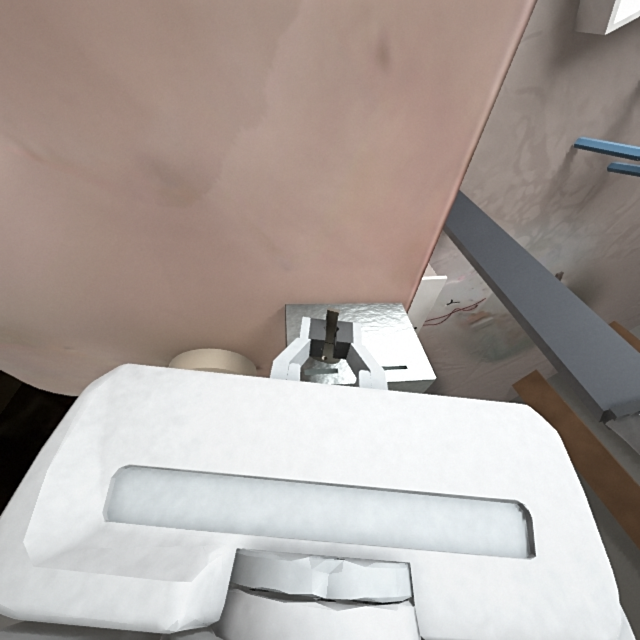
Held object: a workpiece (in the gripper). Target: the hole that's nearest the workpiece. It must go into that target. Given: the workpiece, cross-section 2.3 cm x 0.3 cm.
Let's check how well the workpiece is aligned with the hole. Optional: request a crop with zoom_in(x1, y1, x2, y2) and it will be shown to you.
zoom_in(290, 290, 390, 390)
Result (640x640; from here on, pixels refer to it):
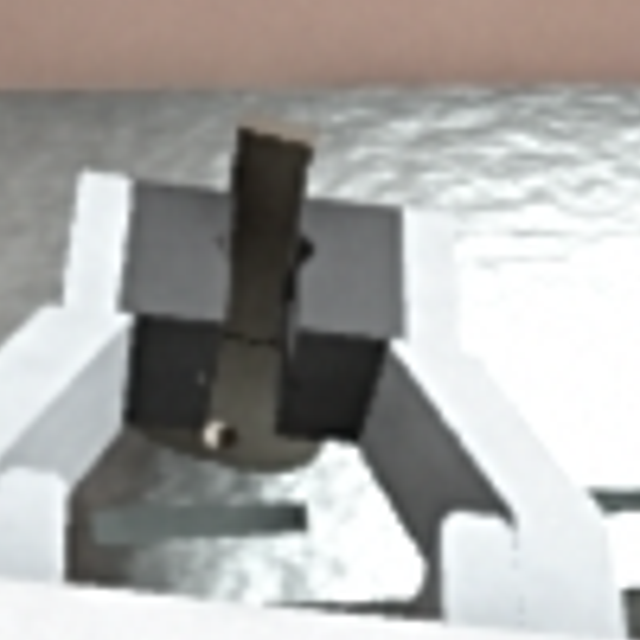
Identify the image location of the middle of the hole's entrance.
(202, 522)
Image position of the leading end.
(216, 452)
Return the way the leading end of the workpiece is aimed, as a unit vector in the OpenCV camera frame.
[-0.09, 0.65, 0.75]
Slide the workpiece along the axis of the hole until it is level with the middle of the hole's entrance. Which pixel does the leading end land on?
(214, 461)
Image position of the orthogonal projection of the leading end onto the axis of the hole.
(204, 513)
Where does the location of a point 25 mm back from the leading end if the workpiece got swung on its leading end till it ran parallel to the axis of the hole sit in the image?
(244, 319)
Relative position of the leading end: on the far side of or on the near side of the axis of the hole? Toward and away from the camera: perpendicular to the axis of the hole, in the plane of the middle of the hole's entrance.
Far side
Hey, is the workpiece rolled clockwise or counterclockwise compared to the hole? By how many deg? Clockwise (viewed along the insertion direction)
21° clockwise
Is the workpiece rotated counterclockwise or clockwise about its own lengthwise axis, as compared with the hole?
Clockwise
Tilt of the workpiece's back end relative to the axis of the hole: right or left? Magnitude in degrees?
1° left
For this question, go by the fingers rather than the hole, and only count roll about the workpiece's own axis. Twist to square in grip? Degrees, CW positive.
-10°
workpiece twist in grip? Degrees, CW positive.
+10°
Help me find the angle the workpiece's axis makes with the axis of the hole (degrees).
1
